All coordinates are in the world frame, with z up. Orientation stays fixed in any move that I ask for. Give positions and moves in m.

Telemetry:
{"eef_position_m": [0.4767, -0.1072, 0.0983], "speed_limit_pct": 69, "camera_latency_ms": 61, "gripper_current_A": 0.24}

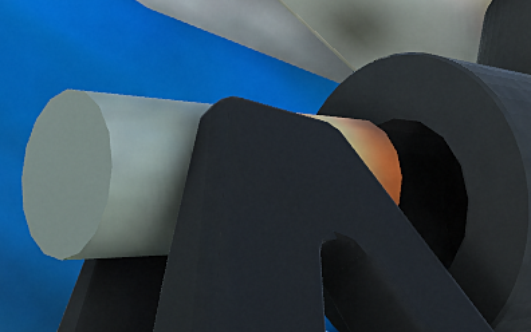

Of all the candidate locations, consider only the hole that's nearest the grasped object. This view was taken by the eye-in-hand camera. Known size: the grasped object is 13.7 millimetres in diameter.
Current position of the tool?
[0.4767, -0.1072, 0.0983]
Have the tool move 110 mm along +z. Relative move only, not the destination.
[0.0000, 0.0000, 0.1100]
